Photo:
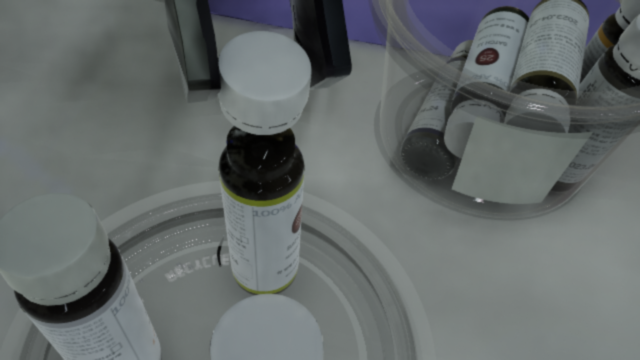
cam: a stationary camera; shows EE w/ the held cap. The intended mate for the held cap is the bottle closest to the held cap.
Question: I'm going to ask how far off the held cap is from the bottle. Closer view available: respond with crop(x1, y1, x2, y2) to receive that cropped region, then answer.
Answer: crop(160, 10, 360, 210)
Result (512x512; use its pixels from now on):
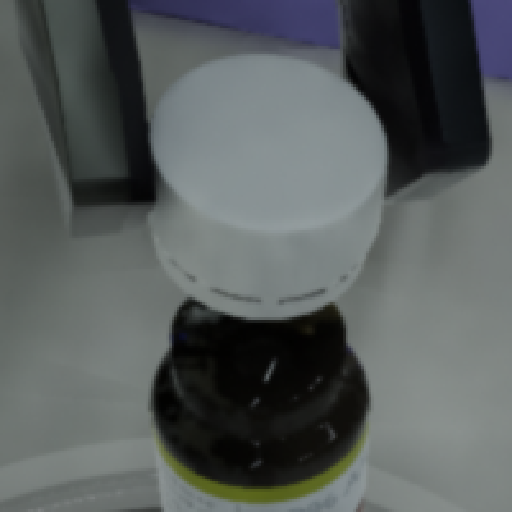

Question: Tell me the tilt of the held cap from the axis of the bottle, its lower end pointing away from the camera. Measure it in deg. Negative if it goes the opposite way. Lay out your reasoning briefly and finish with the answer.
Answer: If it were straight, the held cap would be seen about 47° from end-on
It's seen about 39° from end-on
Its top leans 47 - 39 = 8° towards the camera, so its lower end points away from the camera
Final answer: 8

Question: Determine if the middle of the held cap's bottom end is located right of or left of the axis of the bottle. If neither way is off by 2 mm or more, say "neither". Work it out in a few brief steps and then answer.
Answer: Lower end at (261, 233), bottle at (258, 332)
Gap along the axis ≈ 13.6 mm
Pushed straight on, it lands at (263, 330)
Its miss has a component of 5.1 px right
Scale that way ≈ 9.64 px/mm
Offset = 5.1 / 9.64 = 0.5 mm
Final answer: neither

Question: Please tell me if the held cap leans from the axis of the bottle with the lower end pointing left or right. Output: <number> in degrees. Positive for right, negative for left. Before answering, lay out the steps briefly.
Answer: Lower end at (261, 233)
10 mm back along its center line: (267, 164)
If it were straight, that would be at (258, 152)
The difference has a component of 8.3 px right
At about 11.08 px/mm, that's 8.3 / 11.08 = 0.7 mm
Its top leans asin(0.7 / 10) = 4° that way, so its lower end points left
Final answer: -4

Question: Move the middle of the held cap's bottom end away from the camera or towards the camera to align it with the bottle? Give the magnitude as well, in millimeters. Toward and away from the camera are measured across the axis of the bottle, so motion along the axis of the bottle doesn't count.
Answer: Towards, 0.3 mm

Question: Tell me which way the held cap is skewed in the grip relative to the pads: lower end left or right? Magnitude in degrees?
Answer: 0°

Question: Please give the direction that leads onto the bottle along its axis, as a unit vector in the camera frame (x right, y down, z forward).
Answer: [-0.07, 0.63, 0.78]

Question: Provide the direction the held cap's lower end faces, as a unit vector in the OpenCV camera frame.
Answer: [-0.15, 0.50, 0.85]
